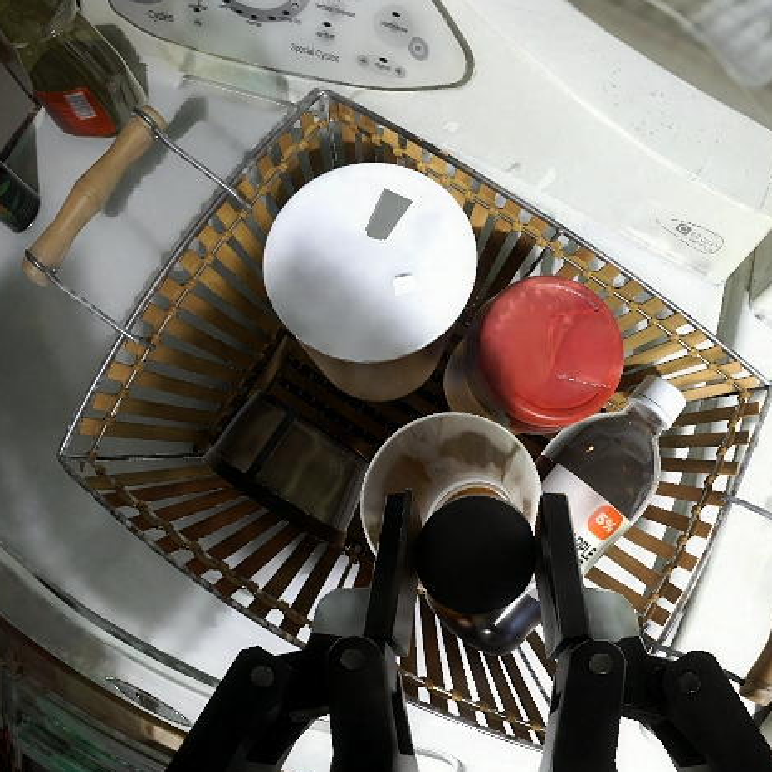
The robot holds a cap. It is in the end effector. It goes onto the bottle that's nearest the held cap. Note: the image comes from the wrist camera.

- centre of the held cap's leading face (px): (478, 549)
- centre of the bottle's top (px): (476, 528)
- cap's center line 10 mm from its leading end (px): (476, 554)
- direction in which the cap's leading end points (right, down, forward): [0.01, 0.24, 0.97]
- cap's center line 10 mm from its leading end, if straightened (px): (485, 557)
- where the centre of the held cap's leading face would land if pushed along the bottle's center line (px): (474, 545)
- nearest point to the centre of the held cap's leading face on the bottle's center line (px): (479, 531)
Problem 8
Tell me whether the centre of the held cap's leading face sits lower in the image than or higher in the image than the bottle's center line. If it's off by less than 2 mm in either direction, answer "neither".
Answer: lower
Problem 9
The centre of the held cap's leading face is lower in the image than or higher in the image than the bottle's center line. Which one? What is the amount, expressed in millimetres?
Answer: lower, 4.7 mm
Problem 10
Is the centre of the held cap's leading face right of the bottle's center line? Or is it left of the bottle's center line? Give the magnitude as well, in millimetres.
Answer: left, 0.4 mm
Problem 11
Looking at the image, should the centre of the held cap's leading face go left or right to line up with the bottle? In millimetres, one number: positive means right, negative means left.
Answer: +0.4
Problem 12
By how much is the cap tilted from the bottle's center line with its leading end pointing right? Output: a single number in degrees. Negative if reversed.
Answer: +12.8
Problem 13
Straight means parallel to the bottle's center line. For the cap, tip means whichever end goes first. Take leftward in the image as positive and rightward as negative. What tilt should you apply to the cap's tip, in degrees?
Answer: 12.8°
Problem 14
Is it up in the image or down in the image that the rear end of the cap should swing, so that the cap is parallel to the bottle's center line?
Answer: down
